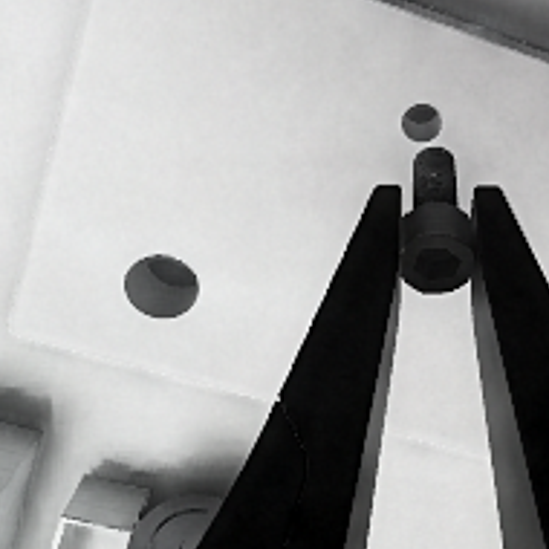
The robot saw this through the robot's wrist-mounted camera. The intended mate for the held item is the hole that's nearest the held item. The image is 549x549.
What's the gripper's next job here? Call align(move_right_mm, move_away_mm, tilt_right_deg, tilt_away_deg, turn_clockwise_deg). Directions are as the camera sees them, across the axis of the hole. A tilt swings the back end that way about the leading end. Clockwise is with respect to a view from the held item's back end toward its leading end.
align(-1.7, 0.3, 2, -12, 0)
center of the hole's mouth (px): [422, 123]
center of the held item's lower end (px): [434, 162]
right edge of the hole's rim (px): [442, 121]
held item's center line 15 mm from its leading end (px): [435, 211]
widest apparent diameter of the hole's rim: 40 px
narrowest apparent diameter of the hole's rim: 38 px
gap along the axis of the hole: 25.3 mm
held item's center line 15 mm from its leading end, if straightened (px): [437, 194]
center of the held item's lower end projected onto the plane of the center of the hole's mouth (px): [429, 121]
